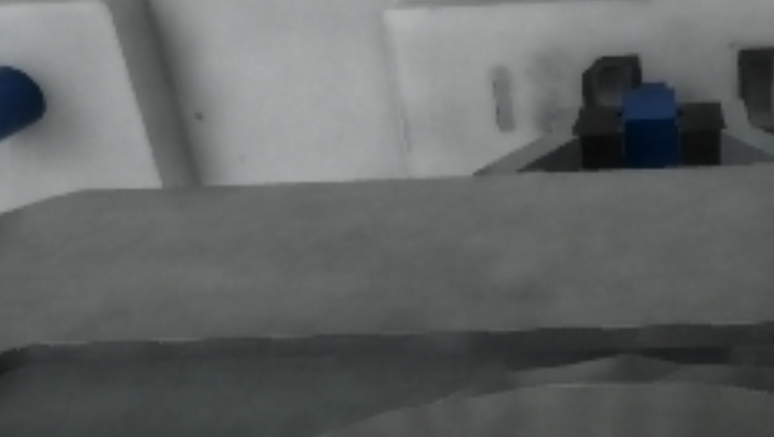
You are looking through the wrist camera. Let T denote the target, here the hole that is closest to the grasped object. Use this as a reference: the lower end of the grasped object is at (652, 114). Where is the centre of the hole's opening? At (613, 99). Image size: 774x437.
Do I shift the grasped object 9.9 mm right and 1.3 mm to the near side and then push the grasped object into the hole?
Not yet. That move goes the wrong way. Shift the grasped object 9.9 mm left and 1.3 mm to the near side. Then guide it straight in.
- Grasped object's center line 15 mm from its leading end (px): (652, 140)
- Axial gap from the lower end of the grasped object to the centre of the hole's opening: 3.5 mm
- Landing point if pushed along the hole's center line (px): (652, 108)
